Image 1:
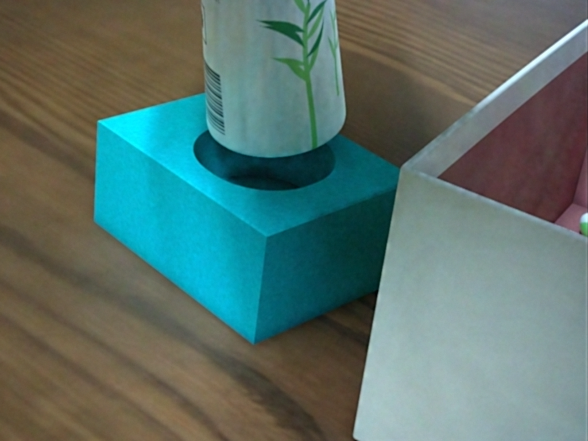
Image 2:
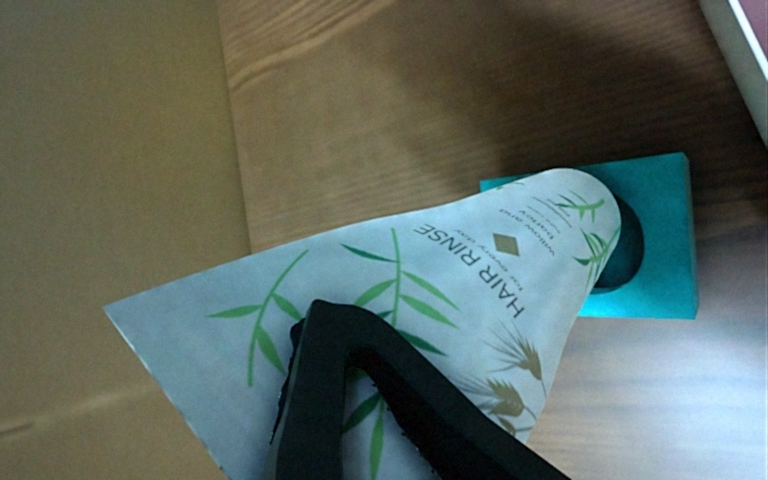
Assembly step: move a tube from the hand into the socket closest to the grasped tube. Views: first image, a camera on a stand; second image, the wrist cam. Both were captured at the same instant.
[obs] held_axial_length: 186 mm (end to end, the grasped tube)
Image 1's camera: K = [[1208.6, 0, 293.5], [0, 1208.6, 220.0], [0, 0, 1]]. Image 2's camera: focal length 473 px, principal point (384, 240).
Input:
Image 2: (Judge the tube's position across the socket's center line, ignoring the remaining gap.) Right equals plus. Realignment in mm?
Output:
7.1 mm
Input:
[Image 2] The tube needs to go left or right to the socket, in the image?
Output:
Right
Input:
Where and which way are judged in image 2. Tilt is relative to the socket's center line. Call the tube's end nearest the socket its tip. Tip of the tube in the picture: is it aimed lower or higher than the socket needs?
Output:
higher
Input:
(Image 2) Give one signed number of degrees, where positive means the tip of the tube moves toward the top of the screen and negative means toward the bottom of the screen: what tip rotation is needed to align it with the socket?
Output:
-11
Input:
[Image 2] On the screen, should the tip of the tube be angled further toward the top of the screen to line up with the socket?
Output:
No
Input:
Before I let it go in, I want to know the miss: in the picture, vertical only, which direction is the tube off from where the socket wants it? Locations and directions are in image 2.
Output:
Up
